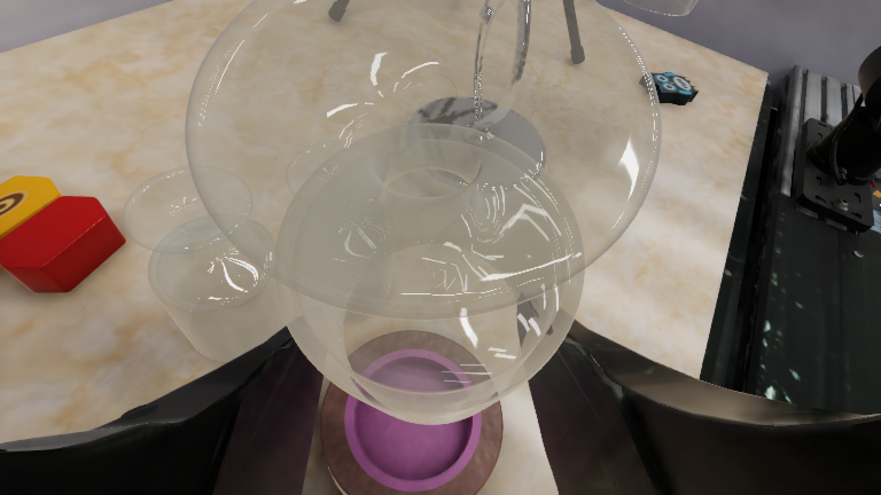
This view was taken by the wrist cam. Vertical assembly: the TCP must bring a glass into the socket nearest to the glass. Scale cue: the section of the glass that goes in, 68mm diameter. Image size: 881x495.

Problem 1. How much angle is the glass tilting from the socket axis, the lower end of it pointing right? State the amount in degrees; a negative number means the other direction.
4
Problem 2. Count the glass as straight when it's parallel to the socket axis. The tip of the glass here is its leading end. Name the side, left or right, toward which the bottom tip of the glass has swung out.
right
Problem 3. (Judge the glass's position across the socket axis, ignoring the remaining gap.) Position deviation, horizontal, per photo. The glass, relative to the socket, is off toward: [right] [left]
Left
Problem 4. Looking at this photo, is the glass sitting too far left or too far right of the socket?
It's sitting too far left.
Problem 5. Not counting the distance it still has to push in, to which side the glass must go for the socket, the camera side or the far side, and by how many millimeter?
To the far side, 1.5 mm.
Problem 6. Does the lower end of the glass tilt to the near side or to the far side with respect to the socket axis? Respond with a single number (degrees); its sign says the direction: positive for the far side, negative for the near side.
14
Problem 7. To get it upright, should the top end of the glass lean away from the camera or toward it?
away
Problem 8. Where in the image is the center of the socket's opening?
(414, 413)
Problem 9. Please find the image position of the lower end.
(432, 323)
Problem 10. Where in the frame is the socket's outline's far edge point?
(431, 359)
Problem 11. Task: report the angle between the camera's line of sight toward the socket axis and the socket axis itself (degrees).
16 deg
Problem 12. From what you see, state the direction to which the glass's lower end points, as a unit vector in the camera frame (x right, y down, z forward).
[-0.01, 0.42, 0.91]
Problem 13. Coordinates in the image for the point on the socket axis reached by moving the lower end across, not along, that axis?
(445, 324)
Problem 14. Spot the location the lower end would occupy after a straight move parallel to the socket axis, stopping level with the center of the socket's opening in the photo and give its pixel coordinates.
(406, 413)
